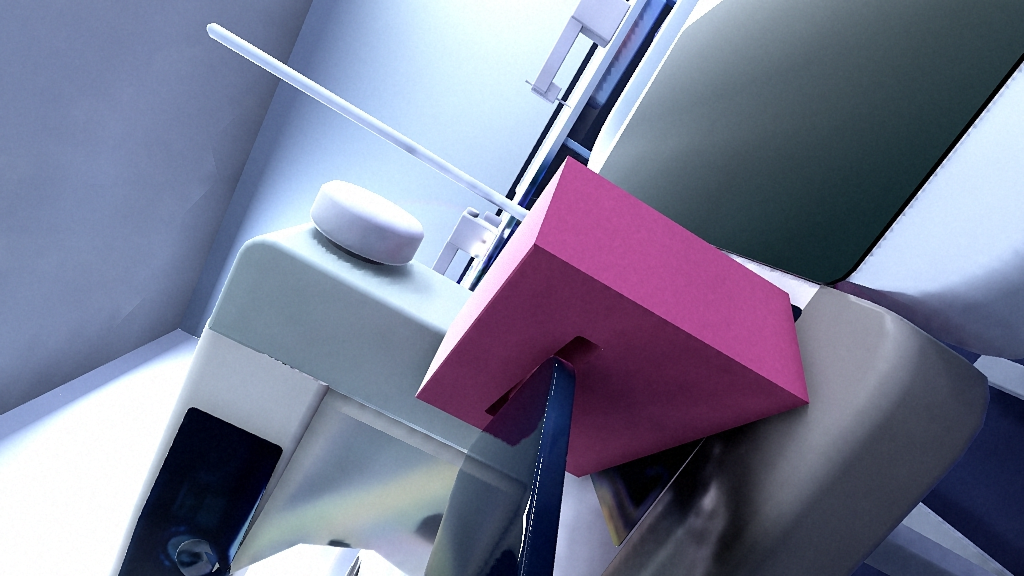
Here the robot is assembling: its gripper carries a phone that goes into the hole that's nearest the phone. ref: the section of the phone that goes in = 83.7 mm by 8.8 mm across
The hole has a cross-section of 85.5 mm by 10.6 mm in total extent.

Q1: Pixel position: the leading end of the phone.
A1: (514, 406)
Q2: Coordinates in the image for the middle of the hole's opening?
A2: (532, 385)
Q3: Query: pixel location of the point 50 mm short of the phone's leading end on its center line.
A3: (481, 539)
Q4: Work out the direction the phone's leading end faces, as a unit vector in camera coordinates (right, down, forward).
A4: [0.20, -0.58, 0.79]
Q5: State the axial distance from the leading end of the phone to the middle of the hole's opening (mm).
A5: 9.4 mm
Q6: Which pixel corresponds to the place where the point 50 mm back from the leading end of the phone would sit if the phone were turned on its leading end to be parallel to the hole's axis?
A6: (470, 546)
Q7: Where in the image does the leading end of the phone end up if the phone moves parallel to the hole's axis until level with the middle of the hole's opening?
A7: (520, 385)
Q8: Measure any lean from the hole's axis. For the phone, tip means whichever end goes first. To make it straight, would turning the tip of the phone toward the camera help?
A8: Yes
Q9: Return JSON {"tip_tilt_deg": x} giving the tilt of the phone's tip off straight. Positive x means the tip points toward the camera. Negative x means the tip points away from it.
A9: {"tip_tilt_deg": -12}
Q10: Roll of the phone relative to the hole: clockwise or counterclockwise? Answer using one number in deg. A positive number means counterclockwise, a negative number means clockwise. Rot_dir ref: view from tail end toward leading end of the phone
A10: 1
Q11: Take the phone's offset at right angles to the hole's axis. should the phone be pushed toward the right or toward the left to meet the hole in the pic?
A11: toward the right
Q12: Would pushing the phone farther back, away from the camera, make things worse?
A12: Yes
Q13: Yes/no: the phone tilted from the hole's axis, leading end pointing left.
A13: yes
